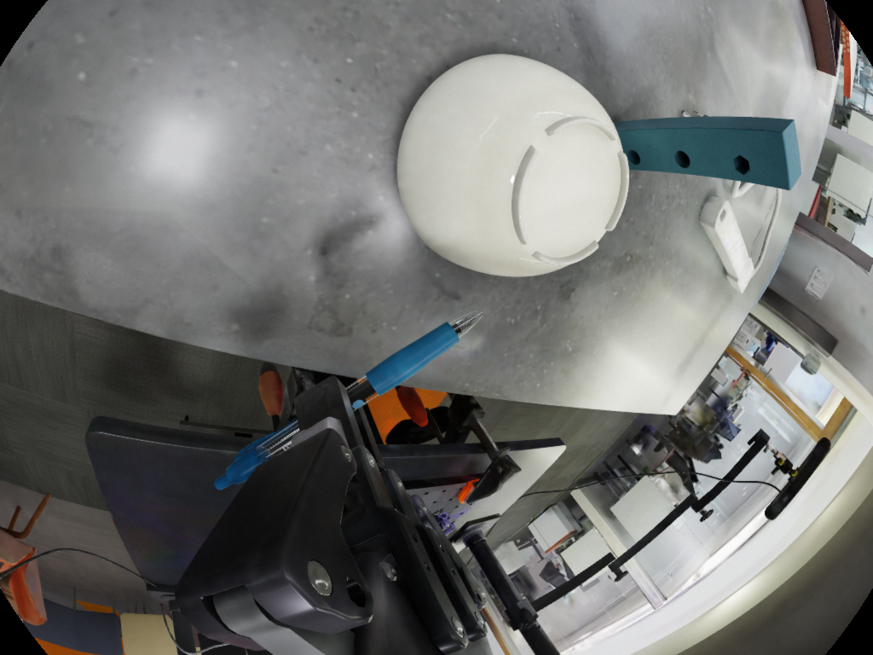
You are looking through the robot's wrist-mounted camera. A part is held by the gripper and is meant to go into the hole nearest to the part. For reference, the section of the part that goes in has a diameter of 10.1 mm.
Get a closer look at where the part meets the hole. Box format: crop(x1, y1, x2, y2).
crop(350, 30, 820, 500)
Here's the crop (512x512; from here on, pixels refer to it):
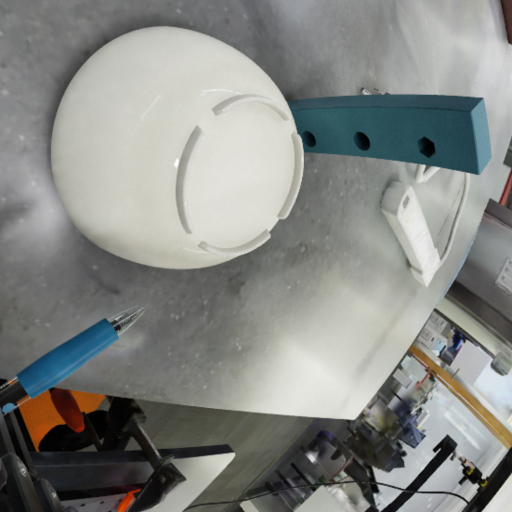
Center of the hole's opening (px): (361,141)
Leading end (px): (142,308)
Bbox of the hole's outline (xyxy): [353, 131, 370, 150]
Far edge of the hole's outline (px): (356,145)
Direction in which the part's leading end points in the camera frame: [0.83, -0.54, 0.15]
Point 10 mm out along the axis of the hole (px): (352,148)
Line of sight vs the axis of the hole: 41°
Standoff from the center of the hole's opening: 147 mm
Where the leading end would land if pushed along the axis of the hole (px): (360,149)
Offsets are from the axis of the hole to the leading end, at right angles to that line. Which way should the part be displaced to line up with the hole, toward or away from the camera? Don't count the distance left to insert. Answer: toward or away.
toward
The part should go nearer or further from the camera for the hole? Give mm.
Nearer, 4 mm.
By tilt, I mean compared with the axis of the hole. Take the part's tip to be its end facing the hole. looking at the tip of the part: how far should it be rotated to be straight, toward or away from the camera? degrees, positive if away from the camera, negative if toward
-8°
